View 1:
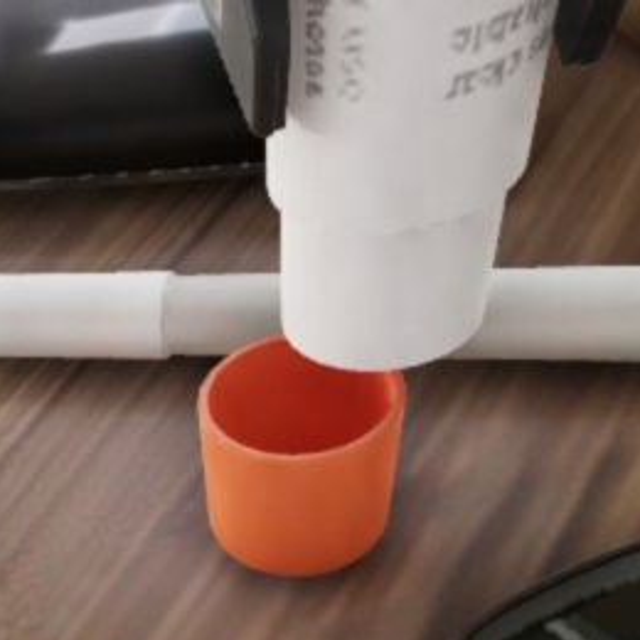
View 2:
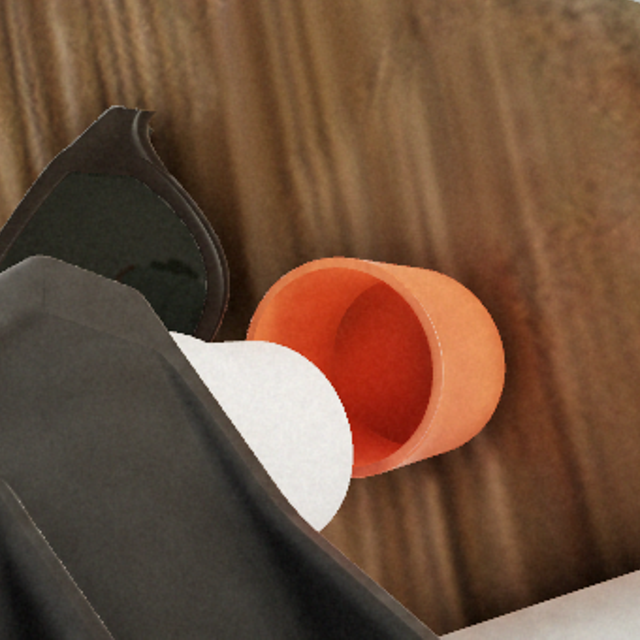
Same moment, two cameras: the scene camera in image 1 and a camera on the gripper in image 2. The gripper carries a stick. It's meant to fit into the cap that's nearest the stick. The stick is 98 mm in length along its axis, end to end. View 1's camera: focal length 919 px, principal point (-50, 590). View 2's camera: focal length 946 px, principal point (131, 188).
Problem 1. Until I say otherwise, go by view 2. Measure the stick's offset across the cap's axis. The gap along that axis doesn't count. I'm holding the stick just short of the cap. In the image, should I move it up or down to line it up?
up

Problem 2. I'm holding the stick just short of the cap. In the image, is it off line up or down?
down

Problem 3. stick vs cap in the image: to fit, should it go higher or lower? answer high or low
high

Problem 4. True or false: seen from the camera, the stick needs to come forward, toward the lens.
True

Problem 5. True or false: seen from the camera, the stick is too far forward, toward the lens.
False
